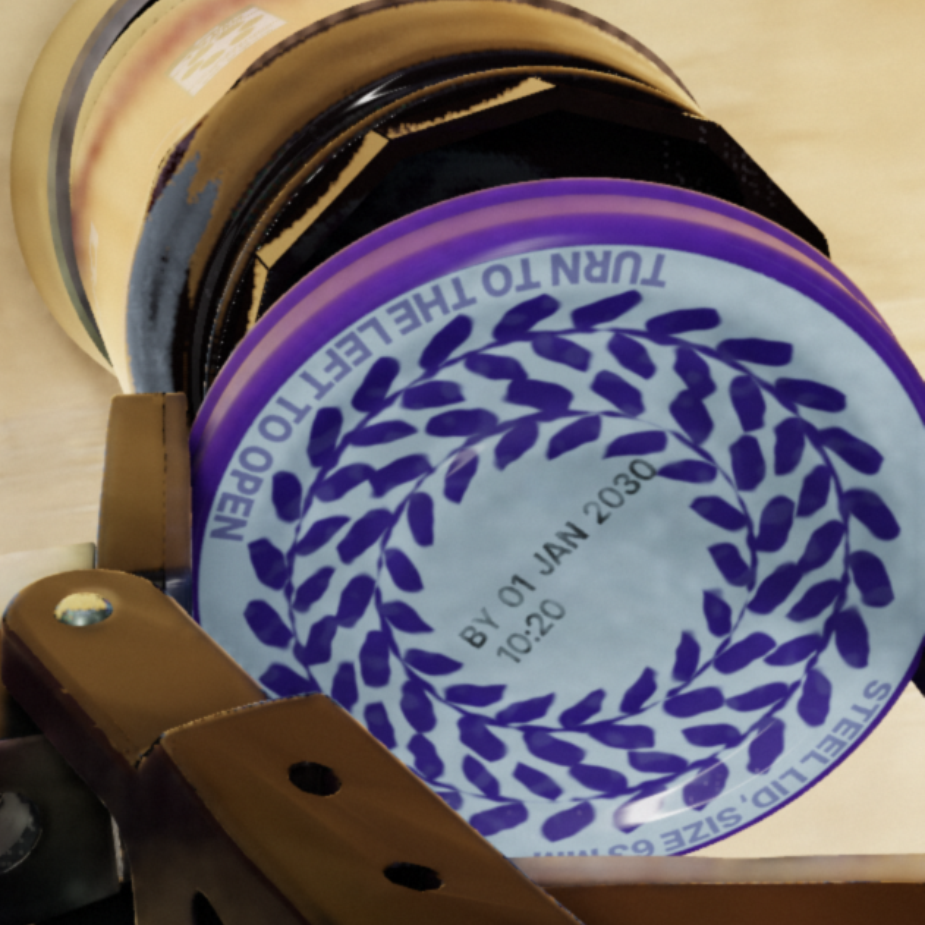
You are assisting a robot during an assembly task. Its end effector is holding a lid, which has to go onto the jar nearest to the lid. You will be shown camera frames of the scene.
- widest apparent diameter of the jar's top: 642 px
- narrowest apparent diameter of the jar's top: 577 px
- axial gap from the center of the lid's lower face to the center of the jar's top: 9 mm
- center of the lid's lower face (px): [547, 530]
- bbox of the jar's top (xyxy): [230, 87, 856, 706]
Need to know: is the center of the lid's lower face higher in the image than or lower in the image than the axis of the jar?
lower
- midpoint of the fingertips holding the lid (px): [517, 460]
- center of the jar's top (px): [548, 412]
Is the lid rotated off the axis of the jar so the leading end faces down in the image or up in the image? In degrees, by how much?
10° up
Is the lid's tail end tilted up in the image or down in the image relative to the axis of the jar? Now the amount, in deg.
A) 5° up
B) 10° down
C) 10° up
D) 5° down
B
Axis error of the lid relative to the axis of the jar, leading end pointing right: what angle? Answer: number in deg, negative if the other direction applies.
7
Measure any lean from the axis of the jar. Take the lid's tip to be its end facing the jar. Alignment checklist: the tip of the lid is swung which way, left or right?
right
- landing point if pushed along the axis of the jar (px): [513, 494]
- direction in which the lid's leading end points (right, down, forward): [0.00, -0.44, 0.90]
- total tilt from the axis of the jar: 13°
